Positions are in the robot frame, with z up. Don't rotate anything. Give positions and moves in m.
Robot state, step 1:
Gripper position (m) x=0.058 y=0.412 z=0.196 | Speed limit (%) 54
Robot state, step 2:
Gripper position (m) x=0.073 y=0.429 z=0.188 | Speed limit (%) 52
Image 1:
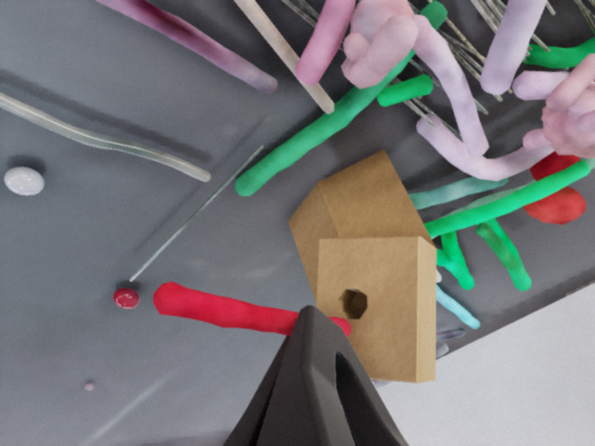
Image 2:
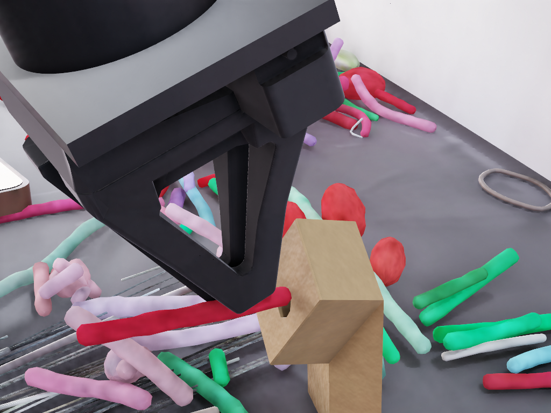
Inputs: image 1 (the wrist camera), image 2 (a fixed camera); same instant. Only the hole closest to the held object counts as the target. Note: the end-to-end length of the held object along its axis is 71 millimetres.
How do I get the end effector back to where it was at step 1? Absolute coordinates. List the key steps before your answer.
Now at x=0.073 y=0.429 z=0.188
Move by x=-0.015 y=-0.017 z=0.008
x: 0.073 - 0.015 = 0.058
y: 0.429 - 0.017 = 0.412
z: 0.188 + 0.008 = 0.196
So: x=0.058 y=0.412 z=0.196
